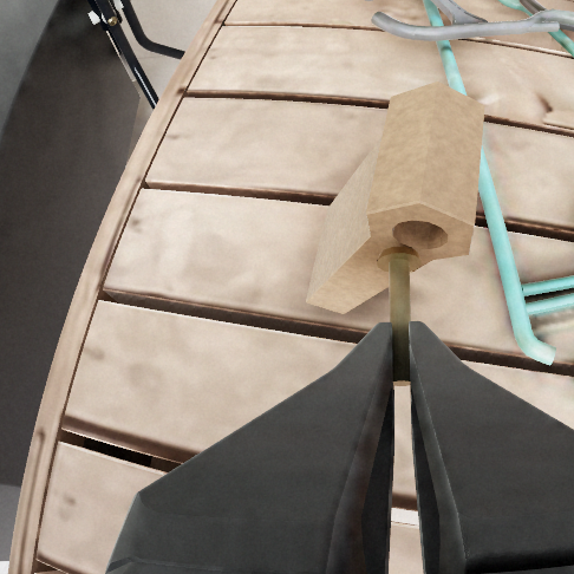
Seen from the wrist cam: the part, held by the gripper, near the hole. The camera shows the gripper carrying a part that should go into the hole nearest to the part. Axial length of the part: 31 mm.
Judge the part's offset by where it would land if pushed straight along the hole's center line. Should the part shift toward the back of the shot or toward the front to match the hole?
Toward the front
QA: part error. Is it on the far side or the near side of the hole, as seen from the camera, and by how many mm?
Far side, 8.1 mm
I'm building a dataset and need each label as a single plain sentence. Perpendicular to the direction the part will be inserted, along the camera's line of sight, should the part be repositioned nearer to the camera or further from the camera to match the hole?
It should be repositioned nearer to the camera.
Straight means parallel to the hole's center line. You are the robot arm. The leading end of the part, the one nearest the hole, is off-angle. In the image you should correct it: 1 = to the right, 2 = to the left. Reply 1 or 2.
1
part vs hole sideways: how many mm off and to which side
4.1 mm, left
